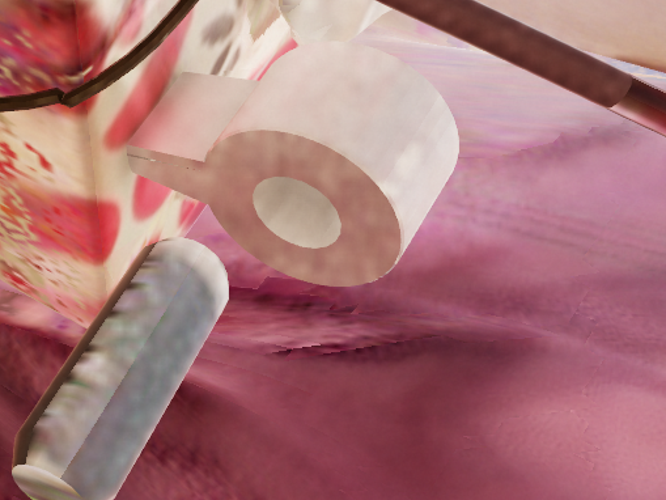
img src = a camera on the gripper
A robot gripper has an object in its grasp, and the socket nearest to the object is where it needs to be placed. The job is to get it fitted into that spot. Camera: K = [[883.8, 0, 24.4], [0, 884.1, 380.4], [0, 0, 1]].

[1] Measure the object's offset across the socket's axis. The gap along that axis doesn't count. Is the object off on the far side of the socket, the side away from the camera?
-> No

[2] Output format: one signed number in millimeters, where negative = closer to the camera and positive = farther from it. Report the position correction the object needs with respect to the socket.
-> 10.5

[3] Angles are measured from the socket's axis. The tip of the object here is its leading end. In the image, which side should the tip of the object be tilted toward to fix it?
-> Right

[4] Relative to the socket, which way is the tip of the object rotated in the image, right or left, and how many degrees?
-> Left, 4 degrees

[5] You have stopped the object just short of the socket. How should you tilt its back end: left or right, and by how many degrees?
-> Left, 4°

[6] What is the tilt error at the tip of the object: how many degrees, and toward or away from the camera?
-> 9° away from the camera

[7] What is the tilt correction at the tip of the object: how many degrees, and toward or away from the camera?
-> 9° toward the camera

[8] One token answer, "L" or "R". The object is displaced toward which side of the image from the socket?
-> L
